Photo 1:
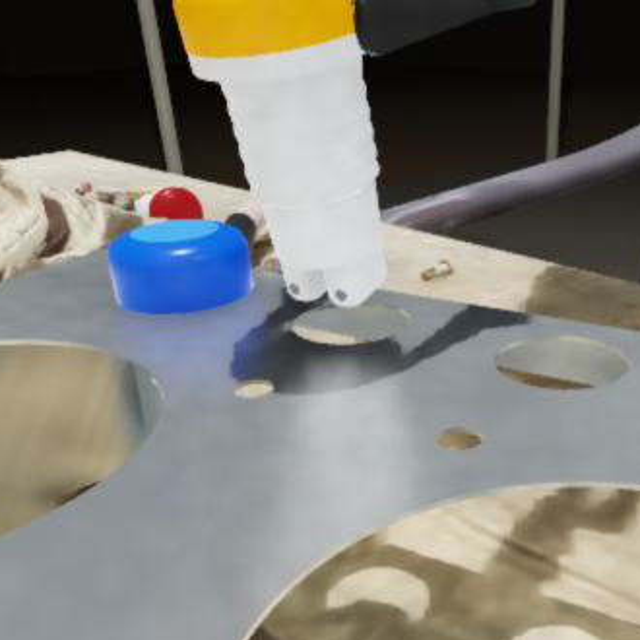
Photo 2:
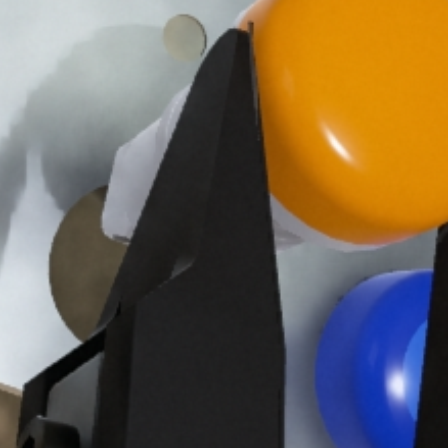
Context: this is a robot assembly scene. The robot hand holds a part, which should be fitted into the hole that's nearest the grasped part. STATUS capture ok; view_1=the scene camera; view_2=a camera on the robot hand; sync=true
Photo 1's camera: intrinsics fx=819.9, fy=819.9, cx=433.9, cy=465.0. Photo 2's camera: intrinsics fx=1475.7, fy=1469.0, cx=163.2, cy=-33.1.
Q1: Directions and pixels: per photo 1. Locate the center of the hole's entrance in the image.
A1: (351, 321)
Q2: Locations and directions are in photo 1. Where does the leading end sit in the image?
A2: (340, 292)
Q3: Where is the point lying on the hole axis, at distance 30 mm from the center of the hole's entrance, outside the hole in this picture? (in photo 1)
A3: (337, 147)
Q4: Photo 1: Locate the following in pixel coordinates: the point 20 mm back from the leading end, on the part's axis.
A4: (314, 176)
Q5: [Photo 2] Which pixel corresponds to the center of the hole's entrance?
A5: (131, 269)
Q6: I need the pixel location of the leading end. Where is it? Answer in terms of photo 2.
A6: (154, 211)
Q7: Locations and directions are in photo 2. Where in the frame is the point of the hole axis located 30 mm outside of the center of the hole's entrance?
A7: (243, 254)
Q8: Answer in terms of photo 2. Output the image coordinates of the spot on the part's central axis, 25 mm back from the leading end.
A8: (264, 152)
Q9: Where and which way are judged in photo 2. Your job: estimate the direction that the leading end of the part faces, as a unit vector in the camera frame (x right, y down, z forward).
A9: [-0.47, 0.38, 0.80]
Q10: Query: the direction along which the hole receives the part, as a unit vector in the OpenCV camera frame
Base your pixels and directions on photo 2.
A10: [-0.41, 0.23, 0.88]
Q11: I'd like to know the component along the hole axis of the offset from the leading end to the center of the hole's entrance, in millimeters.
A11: 7.7
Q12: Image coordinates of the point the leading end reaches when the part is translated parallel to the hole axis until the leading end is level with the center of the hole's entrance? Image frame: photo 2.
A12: (129, 216)
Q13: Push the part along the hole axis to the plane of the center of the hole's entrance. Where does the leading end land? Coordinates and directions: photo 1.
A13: (343, 334)
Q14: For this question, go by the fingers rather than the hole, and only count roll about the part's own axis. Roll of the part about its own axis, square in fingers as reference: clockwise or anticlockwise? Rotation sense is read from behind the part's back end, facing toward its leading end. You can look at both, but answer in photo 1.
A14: clockwise
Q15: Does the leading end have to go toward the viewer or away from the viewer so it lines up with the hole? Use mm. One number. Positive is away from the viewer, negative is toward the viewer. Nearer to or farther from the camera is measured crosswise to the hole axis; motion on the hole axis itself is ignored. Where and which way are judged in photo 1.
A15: 6.2
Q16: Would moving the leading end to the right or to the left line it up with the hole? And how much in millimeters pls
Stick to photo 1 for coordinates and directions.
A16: 1.6 mm right
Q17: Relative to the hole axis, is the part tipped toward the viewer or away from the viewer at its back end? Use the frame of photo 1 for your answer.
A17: toward
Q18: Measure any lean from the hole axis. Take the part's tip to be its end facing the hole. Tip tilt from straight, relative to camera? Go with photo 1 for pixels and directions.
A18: 8° away from the camera.
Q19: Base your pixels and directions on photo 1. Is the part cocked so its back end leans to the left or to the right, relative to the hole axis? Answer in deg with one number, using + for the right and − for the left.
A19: -7
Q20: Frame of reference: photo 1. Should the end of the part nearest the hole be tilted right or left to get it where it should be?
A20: left
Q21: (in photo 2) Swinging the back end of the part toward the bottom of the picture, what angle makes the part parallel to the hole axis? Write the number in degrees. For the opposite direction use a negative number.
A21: 9
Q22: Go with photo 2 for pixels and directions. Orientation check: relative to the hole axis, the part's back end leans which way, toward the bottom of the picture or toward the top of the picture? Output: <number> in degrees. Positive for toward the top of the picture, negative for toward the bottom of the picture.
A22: 9
